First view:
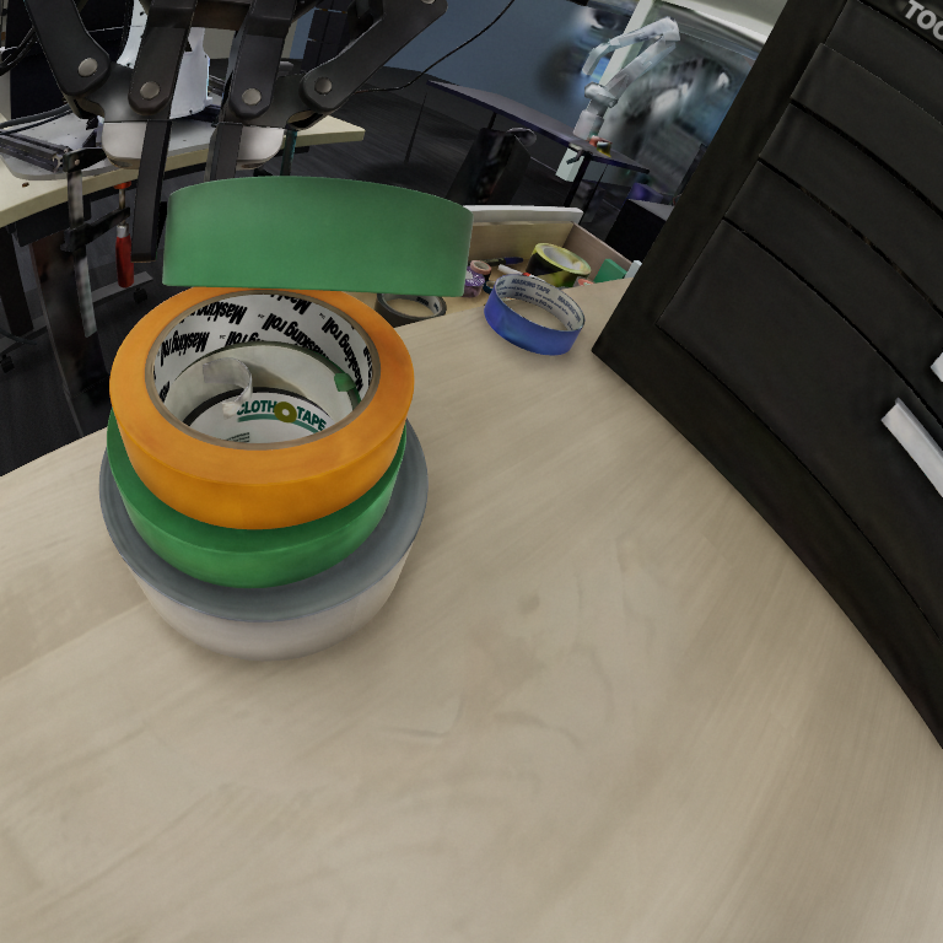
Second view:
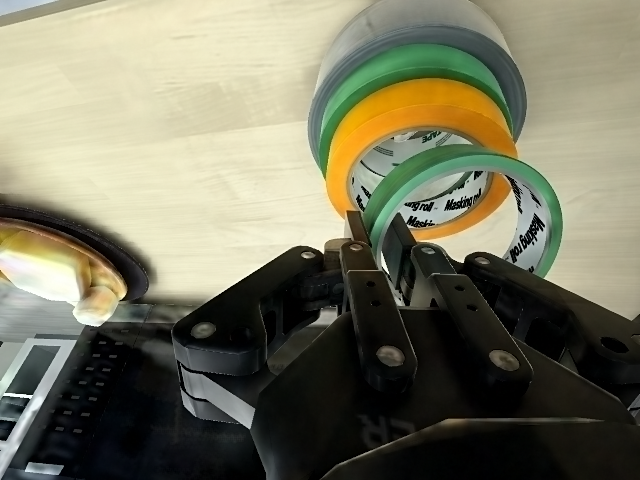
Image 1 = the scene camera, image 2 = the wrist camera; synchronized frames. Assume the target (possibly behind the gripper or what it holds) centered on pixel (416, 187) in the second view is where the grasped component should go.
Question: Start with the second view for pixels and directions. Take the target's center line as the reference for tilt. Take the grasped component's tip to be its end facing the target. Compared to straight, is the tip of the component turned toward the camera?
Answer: No
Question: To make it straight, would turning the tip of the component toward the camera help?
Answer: Yes
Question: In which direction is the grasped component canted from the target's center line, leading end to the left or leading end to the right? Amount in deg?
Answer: left, 15 deg
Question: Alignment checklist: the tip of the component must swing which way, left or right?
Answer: right
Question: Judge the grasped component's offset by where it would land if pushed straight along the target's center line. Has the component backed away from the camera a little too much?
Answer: Yes
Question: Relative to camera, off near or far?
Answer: Far
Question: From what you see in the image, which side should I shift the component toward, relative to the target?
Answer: The left
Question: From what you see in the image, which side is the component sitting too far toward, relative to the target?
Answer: The right
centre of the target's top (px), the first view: (262, 355)
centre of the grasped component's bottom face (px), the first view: (313, 283)
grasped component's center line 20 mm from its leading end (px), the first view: (319, 218)
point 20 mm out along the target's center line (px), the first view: (264, 305)
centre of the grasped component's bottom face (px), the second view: (444, 230)
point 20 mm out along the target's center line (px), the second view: (418, 213)
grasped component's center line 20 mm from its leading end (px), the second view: (458, 247)
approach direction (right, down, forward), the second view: [0.11, -0.80, 0.59]
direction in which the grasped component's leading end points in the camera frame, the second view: [-0.02, -0.42, 0.91]
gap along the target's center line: 0.0283 m
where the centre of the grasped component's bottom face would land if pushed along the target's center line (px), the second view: (439, 193)
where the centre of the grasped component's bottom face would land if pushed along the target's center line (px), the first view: (304, 354)
